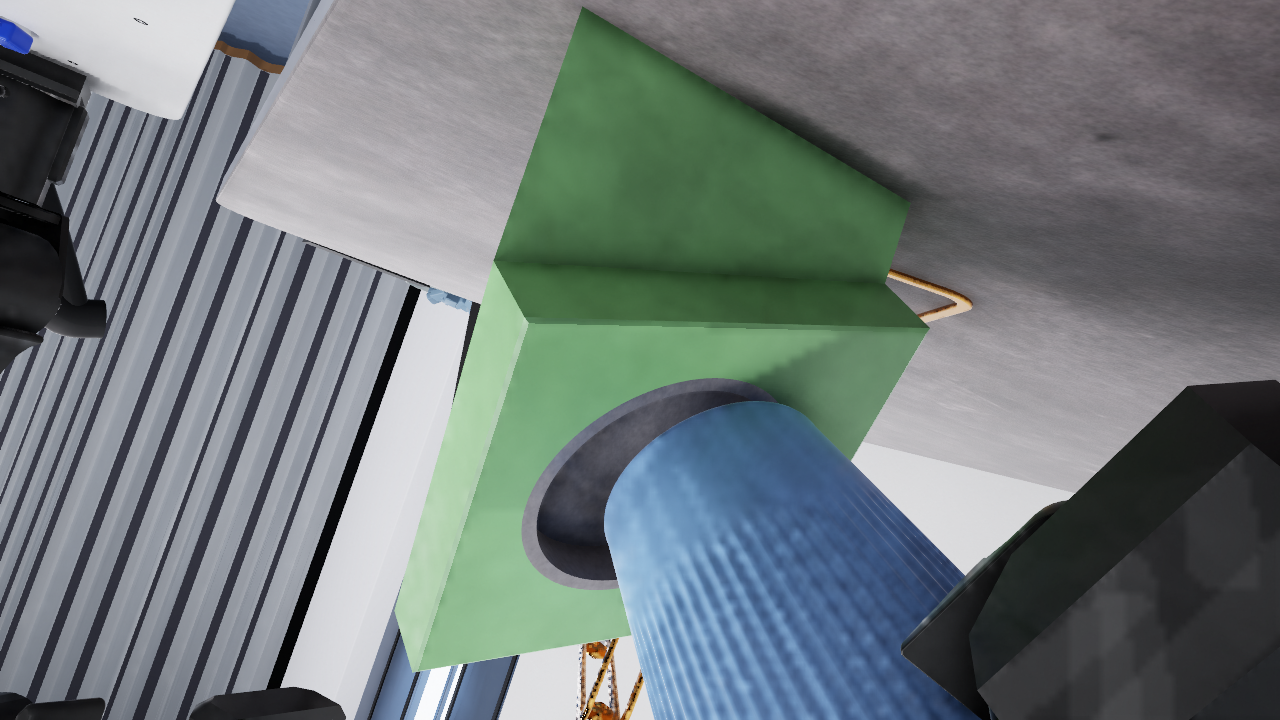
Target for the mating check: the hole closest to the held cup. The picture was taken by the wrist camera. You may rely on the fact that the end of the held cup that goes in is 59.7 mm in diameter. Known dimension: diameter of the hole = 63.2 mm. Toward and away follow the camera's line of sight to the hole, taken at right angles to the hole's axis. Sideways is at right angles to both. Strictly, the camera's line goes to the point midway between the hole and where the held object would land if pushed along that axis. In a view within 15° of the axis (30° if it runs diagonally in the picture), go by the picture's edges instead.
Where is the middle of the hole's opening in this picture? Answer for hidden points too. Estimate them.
[661, 491]
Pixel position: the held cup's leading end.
[712, 487]
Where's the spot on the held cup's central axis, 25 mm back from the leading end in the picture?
[757, 565]
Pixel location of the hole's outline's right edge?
[772, 422]
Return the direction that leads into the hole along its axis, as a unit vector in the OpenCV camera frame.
[-0.40, -0.62, 0.68]
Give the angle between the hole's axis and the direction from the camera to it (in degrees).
54.8 deg
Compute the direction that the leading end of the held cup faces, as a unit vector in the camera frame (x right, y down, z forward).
[-0.35, -0.61, 0.71]
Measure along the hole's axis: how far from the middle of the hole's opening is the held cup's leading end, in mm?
3 mm
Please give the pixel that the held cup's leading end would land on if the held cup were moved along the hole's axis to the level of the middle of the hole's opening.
[708, 479]
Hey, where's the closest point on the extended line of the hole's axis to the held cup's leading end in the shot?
[665, 499]
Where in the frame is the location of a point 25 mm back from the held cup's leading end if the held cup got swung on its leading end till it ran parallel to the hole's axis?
[763, 565]
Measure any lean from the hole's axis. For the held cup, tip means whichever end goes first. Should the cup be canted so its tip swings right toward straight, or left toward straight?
Left
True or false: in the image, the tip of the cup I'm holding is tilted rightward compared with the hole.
True
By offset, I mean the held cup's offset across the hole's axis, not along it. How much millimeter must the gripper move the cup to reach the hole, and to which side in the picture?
11 mm to the left
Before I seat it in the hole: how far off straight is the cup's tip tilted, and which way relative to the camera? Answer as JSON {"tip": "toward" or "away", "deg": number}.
{"tip": "away", "deg": 2.4}
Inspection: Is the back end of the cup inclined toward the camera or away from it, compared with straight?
The back end is inclined 2.4° toward the camera.
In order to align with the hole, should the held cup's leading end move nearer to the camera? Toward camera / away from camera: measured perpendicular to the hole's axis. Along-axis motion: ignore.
yes
